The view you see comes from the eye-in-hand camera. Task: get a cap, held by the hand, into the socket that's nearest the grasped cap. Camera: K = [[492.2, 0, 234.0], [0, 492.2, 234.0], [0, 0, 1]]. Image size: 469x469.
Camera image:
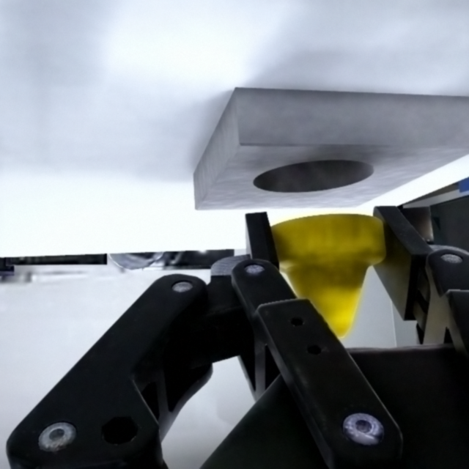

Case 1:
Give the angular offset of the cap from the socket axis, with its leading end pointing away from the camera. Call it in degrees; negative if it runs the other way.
5
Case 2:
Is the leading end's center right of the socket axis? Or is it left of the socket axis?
right
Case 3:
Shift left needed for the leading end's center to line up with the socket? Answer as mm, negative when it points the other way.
2
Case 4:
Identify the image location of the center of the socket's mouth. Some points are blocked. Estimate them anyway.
(312, 178)
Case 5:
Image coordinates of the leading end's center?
(322, 229)
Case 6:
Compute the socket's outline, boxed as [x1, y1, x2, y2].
[253, 159, 374, 192]
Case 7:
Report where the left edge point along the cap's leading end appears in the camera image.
(264, 234)
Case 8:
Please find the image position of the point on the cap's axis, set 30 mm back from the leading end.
(330, 321)
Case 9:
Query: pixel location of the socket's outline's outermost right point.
(374, 171)
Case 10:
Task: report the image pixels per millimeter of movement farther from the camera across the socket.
0.7
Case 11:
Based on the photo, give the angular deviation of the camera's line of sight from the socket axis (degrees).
76°
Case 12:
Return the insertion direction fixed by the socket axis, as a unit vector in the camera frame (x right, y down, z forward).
[-0.06, -0.99, 0.15]
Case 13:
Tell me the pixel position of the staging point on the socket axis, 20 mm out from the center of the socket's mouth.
(317, 237)
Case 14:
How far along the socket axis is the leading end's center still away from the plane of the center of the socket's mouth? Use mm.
17 mm
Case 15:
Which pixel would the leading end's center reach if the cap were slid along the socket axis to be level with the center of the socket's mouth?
(317, 177)
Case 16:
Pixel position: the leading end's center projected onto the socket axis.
(317, 229)
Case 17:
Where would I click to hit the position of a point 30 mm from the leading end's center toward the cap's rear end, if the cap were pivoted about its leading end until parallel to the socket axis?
(330, 321)
